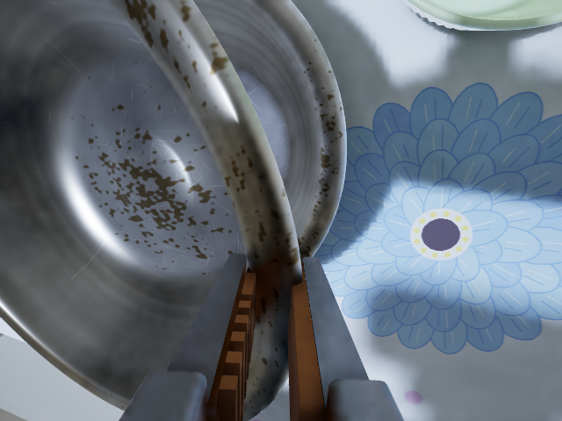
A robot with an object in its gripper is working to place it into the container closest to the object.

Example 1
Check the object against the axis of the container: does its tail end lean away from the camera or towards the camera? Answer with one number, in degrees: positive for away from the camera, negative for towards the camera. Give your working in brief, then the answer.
If it were straight, the object would be seen about 42° from end-on
It's seen about 51° from end-on
Its tail end leans 51 - 42 = 9° away from the camera, so its leading end points towards the camera
Answer: 9
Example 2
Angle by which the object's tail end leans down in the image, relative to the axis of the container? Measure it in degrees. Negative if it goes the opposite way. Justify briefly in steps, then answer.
Leading end at [151, 182]
50 mm back along its center line: [39, 230]
If it were straight, that would be at [43, 209]
The difference has a component of 20.7 px down in the image
At about 3.09 px/mm, that's 20.7 / 3.09 = 6.7 mm
Its tail end leans asin(6.7 / 50) = 8° that way, so its leading end points up in the image
Answer: 8
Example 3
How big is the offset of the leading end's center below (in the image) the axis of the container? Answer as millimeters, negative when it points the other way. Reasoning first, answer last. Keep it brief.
Leading end at [151, 182], container at [167, 155]
Gap along the axis ≈ 20.1 mm
Pushed straight in, it lands at [177, 176]
Its miss has a component of 21.8 px down in the image
Scale that way ≈ 1.89 px/mm
Offset = 21.8 / 1.89 = 11.5 mm
Answer: 11.5
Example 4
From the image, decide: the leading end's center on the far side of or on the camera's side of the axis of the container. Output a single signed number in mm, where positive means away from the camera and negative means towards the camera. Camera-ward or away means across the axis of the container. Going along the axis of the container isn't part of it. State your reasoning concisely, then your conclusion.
Leading end at [151, 182], container at [167, 155]
Gap along the axis ≈ 20.1 mm
Pushed straight in, it lands at [177, 176]
Its miss has a component of 3.9 px towards the camera
Scale that way ≈ 1.53 px/mm
Offset = 3.9 / 1.53 = 2.5 mm
Answer: -2.5
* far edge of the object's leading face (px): [88, 191]
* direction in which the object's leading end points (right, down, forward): [0.39, -0.40, 0.83]
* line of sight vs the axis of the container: 38°
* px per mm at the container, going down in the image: 1.9
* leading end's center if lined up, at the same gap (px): [140, 159]
